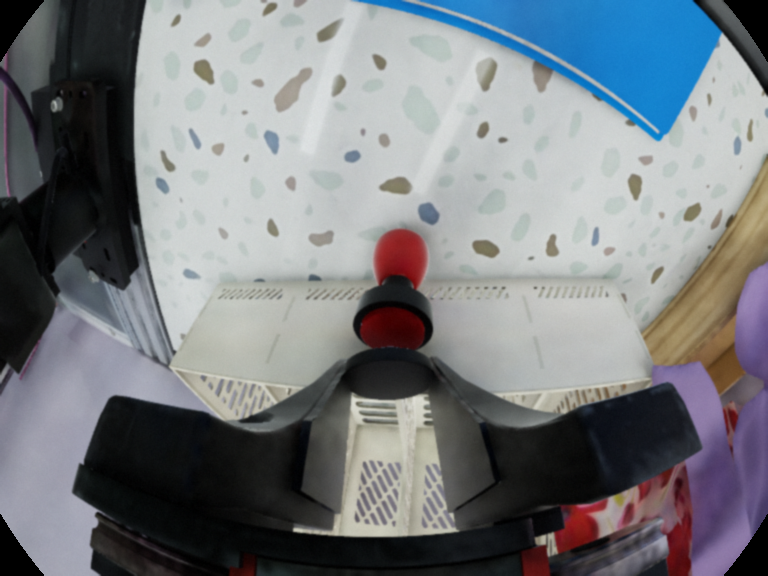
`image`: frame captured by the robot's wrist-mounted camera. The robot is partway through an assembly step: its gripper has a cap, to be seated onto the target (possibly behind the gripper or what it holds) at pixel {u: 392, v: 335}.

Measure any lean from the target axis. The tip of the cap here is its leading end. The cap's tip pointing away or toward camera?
toward
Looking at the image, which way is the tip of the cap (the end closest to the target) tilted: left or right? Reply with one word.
left
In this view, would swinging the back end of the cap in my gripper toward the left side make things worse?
No
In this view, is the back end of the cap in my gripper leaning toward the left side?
No
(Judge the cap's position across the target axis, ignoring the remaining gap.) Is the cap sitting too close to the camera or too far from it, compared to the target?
Too far
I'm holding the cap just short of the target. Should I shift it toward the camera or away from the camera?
I should shift it toward the camera.
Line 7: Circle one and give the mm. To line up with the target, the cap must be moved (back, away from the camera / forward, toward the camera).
Forward, toward the camera, 3 mm
